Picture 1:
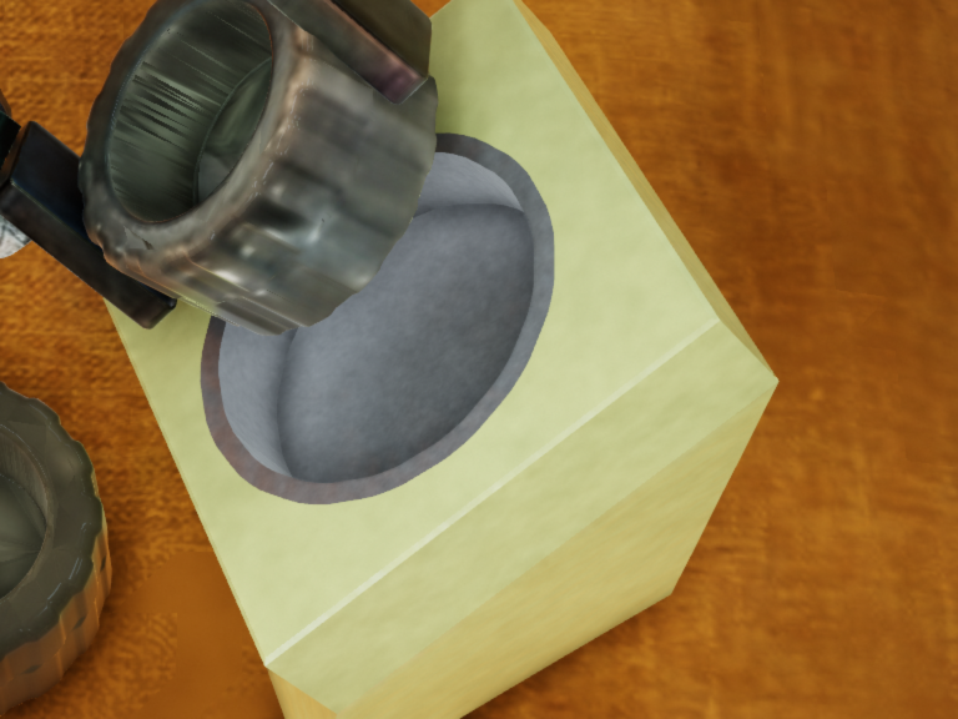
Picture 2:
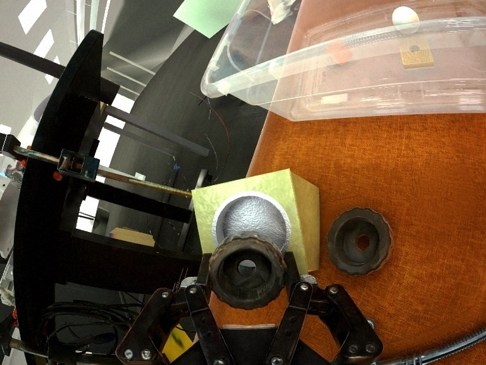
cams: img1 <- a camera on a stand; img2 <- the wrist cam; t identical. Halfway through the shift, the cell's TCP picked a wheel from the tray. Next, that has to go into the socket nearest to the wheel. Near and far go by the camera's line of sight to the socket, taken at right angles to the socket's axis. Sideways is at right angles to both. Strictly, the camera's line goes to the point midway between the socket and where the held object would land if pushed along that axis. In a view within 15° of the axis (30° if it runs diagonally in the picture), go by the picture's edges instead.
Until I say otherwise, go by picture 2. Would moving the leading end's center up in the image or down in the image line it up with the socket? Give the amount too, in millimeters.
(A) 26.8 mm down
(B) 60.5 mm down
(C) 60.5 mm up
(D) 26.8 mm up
D
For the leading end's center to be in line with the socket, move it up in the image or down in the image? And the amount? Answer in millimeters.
26.8 mm up
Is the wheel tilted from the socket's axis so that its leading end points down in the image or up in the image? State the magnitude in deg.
0°
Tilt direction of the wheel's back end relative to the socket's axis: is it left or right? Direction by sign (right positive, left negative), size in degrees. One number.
13
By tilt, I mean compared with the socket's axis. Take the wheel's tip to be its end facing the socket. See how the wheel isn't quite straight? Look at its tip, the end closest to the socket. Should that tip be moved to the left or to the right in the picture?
Right
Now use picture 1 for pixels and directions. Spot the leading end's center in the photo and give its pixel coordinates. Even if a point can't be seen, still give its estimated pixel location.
[316, 176]
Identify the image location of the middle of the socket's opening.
[372, 313]
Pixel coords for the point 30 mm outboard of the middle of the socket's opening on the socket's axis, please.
[276, 230]
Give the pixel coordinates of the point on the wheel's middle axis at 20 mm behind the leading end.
[232, 132]
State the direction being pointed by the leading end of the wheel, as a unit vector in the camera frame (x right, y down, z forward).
[0.68, 0.34, 0.65]
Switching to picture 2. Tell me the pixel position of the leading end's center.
[247, 264]
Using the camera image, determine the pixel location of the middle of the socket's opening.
[249, 232]
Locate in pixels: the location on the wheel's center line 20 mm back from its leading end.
[247, 272]
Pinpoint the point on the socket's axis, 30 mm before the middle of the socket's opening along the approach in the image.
[240, 238]
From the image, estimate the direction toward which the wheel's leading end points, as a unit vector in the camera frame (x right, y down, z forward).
[0.04, 0.06, 1.00]
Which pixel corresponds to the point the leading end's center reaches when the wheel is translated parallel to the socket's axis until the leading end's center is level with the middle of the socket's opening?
[249, 261]
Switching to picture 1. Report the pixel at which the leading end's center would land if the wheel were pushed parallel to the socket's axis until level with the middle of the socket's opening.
[342, 200]
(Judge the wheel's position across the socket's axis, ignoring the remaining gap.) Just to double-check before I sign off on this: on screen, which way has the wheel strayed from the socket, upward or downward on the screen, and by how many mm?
Upward, 11.4 mm
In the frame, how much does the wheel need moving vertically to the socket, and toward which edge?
11.4 mm, toward the bottom edge
